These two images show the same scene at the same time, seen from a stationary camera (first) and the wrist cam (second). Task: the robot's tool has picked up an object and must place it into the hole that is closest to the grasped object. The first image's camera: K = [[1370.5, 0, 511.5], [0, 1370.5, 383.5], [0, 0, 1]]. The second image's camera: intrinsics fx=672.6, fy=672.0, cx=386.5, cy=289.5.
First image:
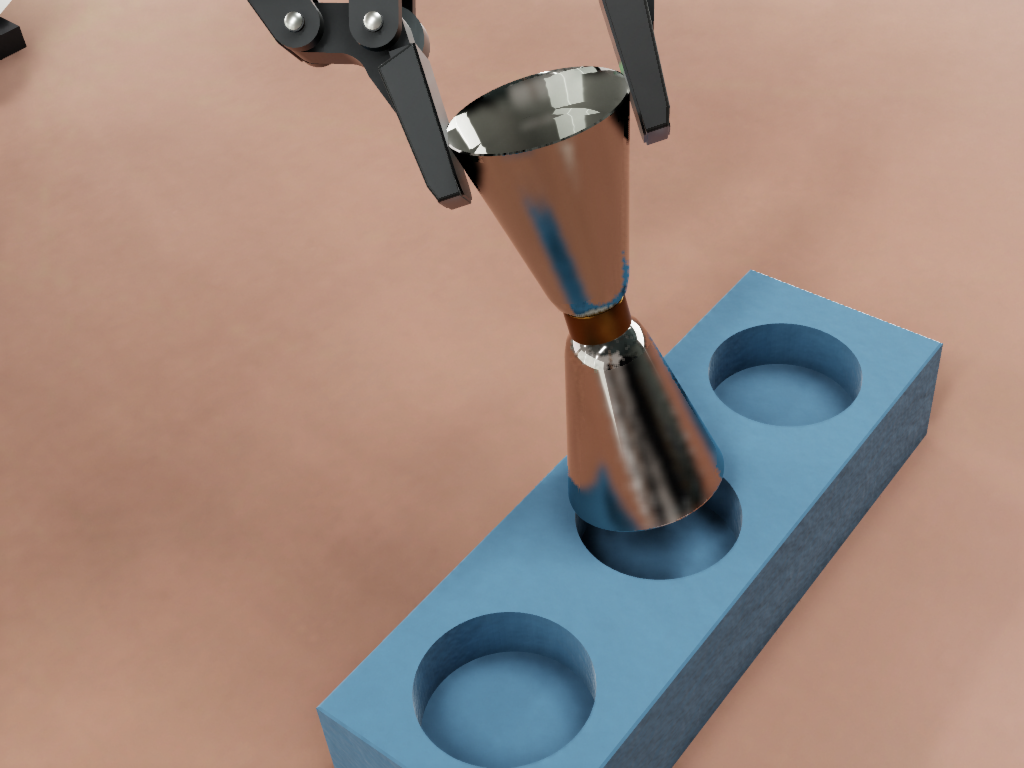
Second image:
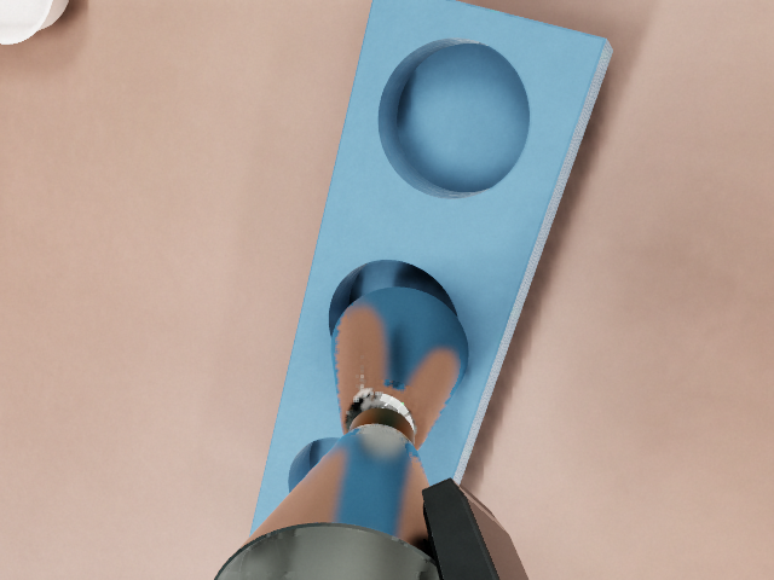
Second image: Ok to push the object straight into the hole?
No. Swing the object's back end 15° to the left and 4° toward the top of the picture, pivoting on its leading end. Shift the object 5.4 mm to the left and 5.3 mm toward the top of the picture. Then push it straight in.
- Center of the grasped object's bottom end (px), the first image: (645, 478)
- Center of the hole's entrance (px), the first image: (658, 514)
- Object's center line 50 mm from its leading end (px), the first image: (603, 335)
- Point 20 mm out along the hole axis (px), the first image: (657, 466)
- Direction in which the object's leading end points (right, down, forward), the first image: [0.28, 0.80, 0.53]
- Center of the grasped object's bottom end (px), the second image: (399, 351)
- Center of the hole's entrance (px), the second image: (391, 328)
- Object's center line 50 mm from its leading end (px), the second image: (382, 430)
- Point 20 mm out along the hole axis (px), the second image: (370, 346)
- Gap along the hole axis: 7.8 mm
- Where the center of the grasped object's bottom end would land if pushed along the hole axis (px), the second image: (406, 344)
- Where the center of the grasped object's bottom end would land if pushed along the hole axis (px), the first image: (646, 496)
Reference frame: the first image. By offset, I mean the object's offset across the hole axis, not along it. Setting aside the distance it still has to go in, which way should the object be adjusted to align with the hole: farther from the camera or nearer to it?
Nearer
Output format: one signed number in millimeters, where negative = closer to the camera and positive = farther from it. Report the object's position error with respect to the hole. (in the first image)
6.7
